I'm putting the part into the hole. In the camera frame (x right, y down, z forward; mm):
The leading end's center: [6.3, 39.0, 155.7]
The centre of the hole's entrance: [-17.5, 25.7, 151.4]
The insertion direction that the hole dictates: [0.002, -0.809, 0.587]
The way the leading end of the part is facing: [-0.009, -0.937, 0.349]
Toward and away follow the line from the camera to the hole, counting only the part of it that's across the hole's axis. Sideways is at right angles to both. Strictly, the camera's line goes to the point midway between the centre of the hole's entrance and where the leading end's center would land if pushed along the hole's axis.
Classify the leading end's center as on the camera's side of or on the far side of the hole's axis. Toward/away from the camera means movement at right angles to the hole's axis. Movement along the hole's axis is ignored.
Far side

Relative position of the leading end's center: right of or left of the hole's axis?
Right

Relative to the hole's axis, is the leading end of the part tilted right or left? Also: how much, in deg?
Left, 1°

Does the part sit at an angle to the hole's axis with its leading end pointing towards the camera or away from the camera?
Towards
